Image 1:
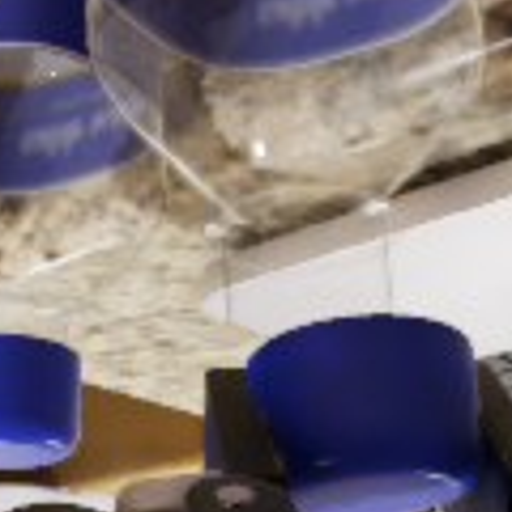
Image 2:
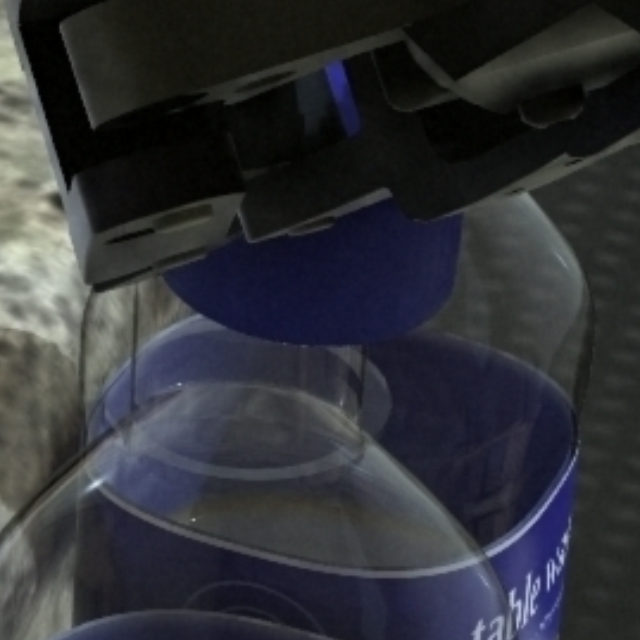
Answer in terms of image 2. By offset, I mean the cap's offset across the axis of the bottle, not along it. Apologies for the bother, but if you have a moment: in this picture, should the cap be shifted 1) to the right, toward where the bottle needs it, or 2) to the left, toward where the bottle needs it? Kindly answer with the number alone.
2

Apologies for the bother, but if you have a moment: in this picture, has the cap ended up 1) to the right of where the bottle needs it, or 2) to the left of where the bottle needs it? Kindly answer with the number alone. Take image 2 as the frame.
1

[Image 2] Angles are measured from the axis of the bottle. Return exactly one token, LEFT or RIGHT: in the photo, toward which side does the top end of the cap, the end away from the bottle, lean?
RIGHT

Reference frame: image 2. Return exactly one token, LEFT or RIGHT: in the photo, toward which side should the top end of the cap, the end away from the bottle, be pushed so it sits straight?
LEFT

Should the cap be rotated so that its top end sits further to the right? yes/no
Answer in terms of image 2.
no

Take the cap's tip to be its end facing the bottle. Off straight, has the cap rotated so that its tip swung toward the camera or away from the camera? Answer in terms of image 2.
Away from the camera

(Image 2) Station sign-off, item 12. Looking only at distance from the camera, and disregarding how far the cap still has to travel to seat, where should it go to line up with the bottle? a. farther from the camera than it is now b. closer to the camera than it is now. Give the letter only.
a

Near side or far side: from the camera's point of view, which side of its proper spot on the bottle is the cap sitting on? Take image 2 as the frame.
Near side
